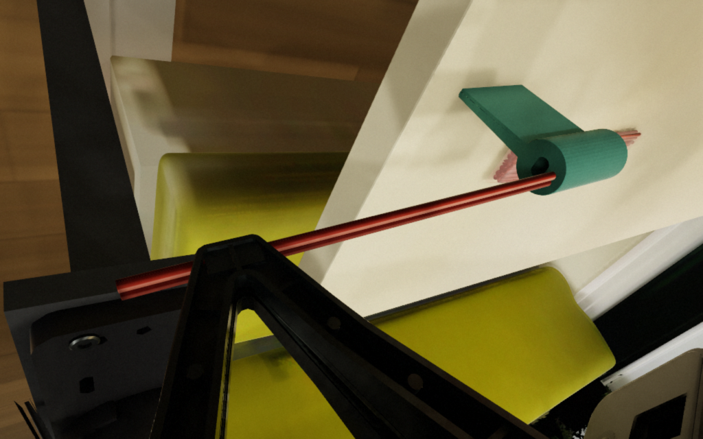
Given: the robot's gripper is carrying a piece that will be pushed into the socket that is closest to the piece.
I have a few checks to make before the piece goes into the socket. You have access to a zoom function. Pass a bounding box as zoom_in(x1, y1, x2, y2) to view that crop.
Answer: zoom_in(480, 90, 610, 220)
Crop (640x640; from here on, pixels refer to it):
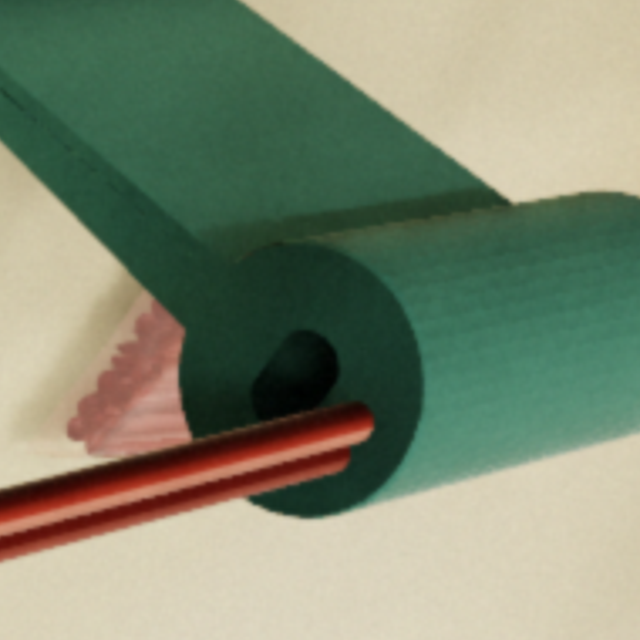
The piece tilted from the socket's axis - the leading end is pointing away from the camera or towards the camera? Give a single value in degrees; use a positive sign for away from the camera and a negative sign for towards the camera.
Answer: -3
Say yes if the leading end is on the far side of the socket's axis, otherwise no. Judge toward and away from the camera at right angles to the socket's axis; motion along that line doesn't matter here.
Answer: no
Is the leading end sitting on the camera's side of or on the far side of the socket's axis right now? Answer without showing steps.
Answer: camera's side
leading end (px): (343, 437)
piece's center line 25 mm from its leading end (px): (76, 506)
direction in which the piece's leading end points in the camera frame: [0.88, -0.22, 0.42]
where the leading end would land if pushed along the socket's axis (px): (359, 433)
